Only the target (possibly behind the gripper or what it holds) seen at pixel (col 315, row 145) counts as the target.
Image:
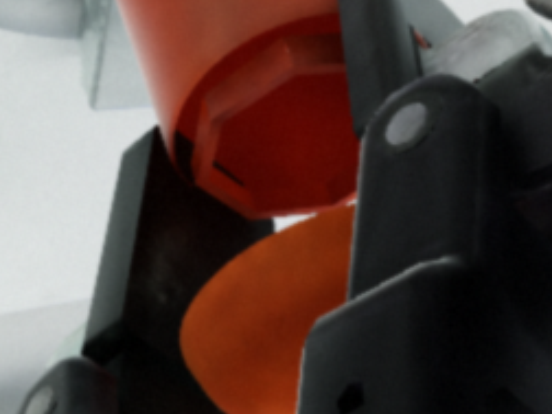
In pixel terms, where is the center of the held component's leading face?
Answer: [343, 296]

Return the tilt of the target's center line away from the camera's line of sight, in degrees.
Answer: 53.0°

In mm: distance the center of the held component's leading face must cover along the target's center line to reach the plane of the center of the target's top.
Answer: 22 mm

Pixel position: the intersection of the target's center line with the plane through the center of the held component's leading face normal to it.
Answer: [371, 300]

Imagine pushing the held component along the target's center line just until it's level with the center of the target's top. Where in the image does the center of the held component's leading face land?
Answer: [289, 139]

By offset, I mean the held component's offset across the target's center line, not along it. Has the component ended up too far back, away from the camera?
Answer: No
